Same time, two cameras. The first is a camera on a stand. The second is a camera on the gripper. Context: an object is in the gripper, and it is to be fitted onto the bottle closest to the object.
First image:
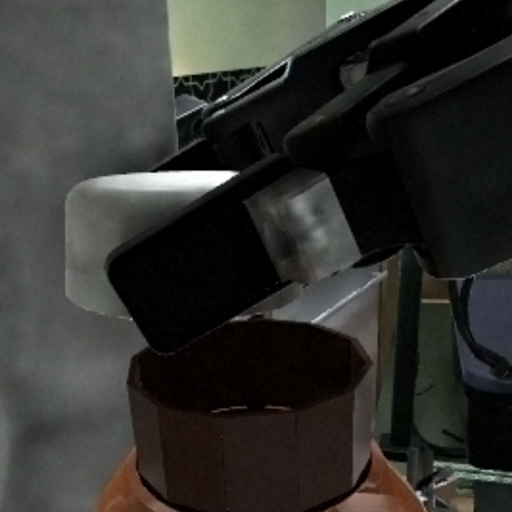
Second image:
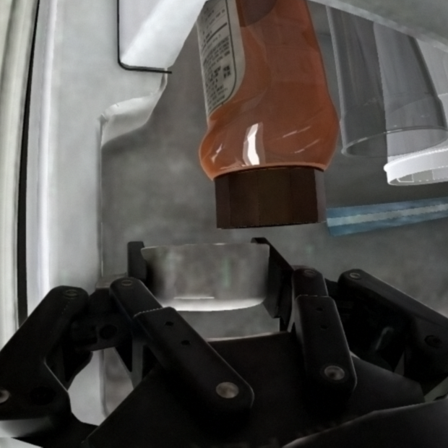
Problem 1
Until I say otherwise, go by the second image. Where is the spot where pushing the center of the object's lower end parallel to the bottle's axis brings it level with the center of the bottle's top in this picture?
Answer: [204, 229]
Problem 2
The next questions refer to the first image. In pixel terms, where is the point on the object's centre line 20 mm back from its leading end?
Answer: [182, 198]
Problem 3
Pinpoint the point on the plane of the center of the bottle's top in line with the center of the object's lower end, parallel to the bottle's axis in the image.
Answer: [186, 319]
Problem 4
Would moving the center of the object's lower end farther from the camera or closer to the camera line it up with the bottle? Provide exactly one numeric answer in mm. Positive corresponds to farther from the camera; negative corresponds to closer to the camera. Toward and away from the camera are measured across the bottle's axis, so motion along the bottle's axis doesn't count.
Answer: -26
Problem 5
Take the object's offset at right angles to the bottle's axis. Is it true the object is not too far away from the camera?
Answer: No
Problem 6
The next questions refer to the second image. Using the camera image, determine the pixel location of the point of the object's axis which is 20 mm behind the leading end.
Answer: [205, 295]
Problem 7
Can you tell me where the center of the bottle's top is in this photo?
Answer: [271, 226]
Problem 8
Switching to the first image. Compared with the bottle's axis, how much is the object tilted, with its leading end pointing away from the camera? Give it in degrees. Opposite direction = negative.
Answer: -3
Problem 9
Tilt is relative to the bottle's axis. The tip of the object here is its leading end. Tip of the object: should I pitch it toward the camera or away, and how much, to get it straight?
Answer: Away, 3°
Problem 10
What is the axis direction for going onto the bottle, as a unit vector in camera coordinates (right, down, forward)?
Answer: [0.11, 0.91, 0.40]
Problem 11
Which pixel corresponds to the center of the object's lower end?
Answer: [183, 287]
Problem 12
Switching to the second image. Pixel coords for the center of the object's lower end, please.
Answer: [204, 248]
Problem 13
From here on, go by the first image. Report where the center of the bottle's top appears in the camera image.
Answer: [245, 358]
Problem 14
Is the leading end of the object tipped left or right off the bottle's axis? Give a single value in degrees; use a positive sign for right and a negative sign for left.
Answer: -5
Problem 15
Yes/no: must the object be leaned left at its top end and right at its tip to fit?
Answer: yes
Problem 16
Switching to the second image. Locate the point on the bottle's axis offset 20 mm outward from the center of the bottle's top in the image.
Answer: [272, 273]
